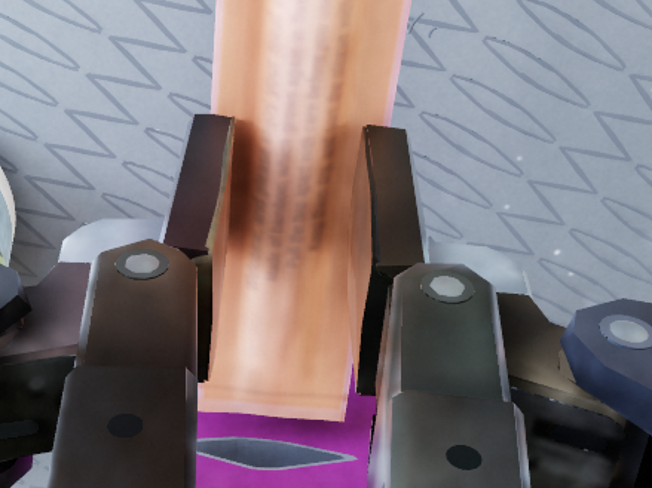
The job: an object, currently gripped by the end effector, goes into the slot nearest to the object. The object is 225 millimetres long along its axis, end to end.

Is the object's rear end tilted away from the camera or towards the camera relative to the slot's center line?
away
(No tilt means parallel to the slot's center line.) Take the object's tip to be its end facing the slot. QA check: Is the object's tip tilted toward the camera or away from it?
The tip is tilted 2° toward the camera.
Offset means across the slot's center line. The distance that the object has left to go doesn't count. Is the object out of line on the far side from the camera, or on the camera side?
On the far side from the camera, 1.6 mm.
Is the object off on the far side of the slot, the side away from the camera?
Yes
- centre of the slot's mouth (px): [267, 454]
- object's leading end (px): [270, 415]
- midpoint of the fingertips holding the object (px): [296, 173]
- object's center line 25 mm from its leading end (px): [281, 306]
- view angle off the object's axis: 46 degrees
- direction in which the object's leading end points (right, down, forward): [-0.06, 0.80, 0.60]
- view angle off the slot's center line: 42 degrees
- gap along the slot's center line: 8.4 mm
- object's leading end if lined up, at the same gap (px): [270, 422]
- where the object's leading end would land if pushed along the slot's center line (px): [267, 447]
